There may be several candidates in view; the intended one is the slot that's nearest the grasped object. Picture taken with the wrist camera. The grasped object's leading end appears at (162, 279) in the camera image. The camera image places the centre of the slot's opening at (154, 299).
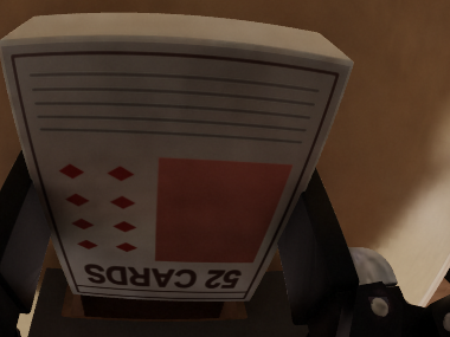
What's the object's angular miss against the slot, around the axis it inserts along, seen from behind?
3 degrees clockwise

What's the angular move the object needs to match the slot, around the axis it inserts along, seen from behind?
3 degrees counterclockwise

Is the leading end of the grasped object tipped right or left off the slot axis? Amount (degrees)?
1 deg right

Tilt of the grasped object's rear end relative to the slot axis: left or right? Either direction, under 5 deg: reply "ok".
ok

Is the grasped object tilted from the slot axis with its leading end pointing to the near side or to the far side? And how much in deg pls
9 deg to the far side

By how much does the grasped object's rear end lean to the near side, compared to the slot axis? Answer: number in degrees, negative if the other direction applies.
9

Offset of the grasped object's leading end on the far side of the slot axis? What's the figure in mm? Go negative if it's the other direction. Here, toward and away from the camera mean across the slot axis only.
0

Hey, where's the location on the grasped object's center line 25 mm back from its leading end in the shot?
(164, 240)

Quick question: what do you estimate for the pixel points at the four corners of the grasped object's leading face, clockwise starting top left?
(80, 254), (244, 261), (250, 301), (71, 294)

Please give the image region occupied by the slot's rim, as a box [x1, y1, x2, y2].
[70, 278, 238, 317]

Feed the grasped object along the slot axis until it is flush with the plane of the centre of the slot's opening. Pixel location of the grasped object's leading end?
(160, 299)
